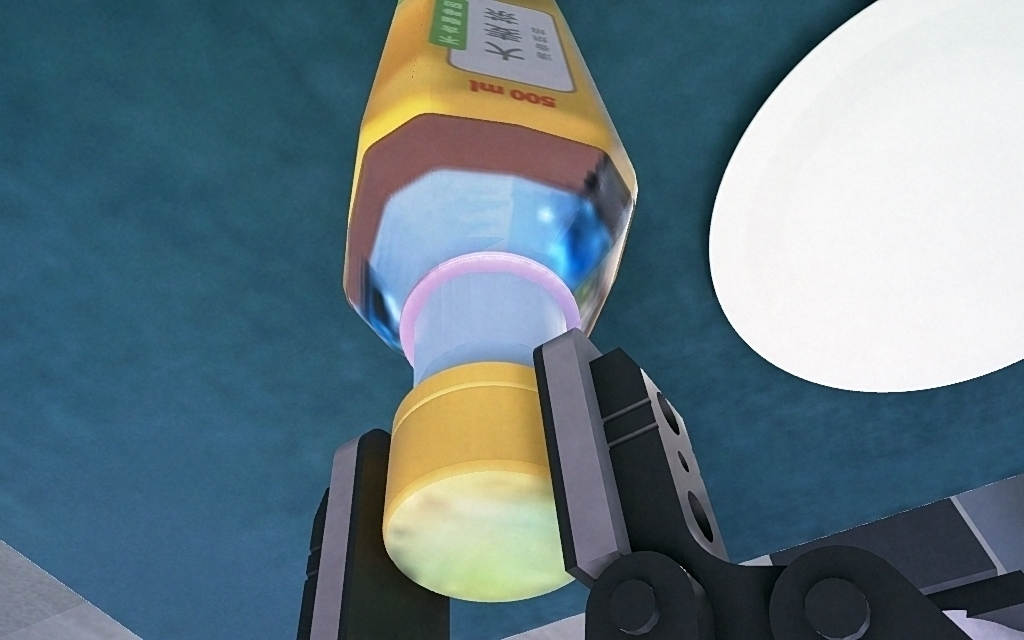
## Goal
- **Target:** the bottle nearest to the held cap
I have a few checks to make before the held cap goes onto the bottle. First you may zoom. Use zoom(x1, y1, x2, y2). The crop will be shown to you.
zoom(300, 230, 680, 610)
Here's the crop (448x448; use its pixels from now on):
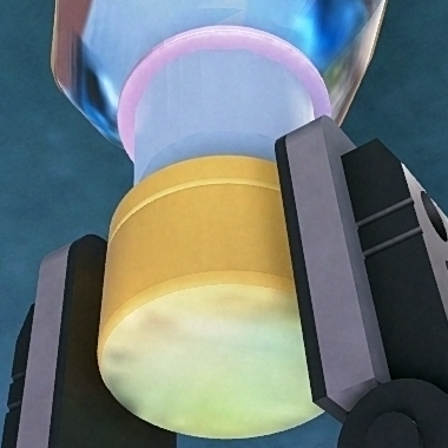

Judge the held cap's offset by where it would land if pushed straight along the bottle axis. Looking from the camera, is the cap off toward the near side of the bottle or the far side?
Far side

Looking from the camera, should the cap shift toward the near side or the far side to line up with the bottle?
Near side

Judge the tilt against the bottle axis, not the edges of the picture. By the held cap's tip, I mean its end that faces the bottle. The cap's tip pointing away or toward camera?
toward

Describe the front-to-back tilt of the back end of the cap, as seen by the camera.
Leaning away from the camera

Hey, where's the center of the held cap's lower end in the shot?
x=226, y=240

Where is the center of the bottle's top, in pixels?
x=228, y=204

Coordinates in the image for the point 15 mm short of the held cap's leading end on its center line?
x=226, y=330

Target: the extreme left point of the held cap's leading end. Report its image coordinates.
x=109, y=243

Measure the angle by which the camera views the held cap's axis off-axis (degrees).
47 degrees

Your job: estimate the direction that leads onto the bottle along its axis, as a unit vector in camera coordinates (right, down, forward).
[-0.04, -0.58, 0.81]

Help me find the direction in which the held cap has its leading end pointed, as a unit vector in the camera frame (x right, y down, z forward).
[-0.02, -0.62, 0.79]

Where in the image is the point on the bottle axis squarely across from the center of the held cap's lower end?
x=229, y=229

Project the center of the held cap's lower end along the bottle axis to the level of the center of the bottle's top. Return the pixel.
x=225, y=216

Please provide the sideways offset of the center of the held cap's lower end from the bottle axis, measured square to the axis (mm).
2.2 mm

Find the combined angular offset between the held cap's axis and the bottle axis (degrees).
3 degrees
